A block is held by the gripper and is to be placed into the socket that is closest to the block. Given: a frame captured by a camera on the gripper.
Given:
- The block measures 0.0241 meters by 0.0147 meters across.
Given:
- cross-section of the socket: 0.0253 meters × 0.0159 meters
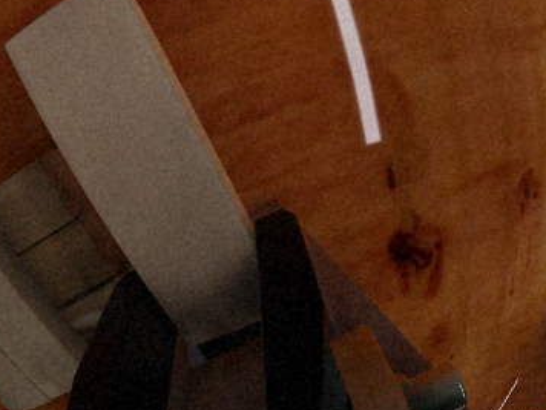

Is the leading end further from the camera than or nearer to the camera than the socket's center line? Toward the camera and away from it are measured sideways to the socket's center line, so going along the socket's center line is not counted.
Nearer
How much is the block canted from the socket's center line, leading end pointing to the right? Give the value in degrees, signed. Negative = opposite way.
1
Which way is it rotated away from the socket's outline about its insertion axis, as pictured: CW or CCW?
CW
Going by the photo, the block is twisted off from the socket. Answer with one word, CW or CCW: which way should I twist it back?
CCW
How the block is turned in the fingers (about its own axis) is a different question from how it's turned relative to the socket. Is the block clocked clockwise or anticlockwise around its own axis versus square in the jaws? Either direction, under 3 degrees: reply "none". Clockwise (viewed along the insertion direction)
none
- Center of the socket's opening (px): [230, 329]
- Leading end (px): [236, 310]
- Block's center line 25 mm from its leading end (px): [185, 225]
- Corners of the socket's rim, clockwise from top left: [186, 331], [265, 293], [281, 325], [190, 368]
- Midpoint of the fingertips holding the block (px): [216, 272]
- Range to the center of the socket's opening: 9.8 cm
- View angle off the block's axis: 55 degrees
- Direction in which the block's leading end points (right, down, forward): [0.43, 0.82, 0.38]
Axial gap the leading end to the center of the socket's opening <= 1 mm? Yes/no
No
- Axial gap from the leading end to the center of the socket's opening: 8.3 mm
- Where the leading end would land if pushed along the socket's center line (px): [250, 334]
